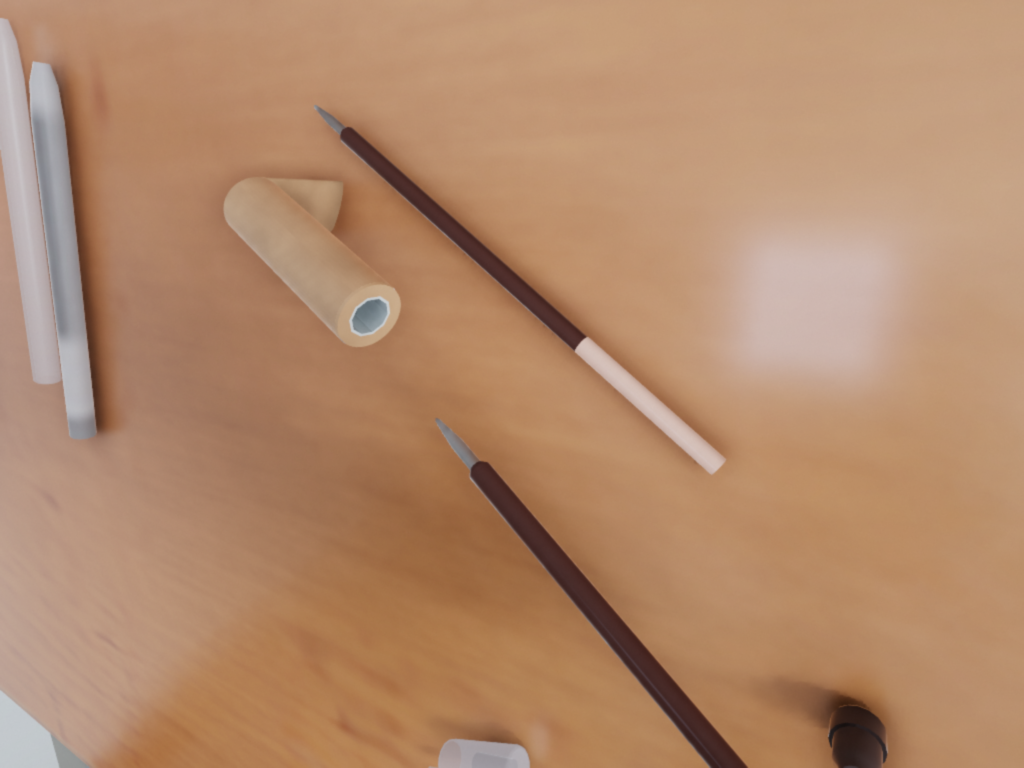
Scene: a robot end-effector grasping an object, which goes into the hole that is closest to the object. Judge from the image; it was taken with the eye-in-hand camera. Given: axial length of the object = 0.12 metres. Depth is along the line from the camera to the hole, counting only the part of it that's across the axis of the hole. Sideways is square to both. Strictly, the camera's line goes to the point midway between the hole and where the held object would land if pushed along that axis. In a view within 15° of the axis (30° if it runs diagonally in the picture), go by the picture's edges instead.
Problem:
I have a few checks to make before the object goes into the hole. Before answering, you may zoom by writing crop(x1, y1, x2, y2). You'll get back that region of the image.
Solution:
crop(280, 270, 580, 570)
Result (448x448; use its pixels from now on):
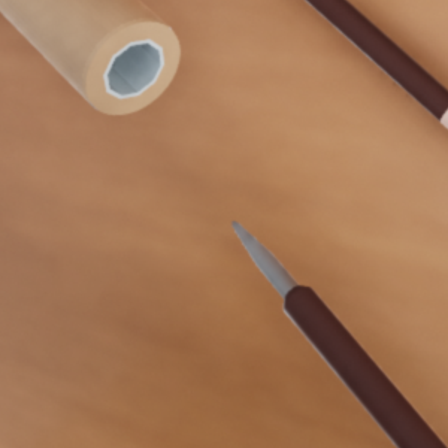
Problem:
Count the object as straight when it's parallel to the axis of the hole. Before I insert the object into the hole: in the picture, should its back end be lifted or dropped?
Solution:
Lifted
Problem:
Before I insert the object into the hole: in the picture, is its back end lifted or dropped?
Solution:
Dropped
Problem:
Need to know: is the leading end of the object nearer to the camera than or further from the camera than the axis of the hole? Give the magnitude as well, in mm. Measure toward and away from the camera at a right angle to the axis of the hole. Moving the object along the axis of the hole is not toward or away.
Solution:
further, 6.3 mm
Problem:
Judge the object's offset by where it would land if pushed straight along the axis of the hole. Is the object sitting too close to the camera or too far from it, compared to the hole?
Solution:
Too far
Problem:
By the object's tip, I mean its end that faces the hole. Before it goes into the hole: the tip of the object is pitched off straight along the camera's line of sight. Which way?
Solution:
Toward the lens
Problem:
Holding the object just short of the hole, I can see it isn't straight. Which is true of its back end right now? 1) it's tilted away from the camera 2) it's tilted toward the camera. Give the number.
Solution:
1
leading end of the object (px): [232, 221]
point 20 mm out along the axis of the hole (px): [236, 166]
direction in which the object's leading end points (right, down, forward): [-0.64, -0.69, 0.35]
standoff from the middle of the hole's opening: 20.6 mm
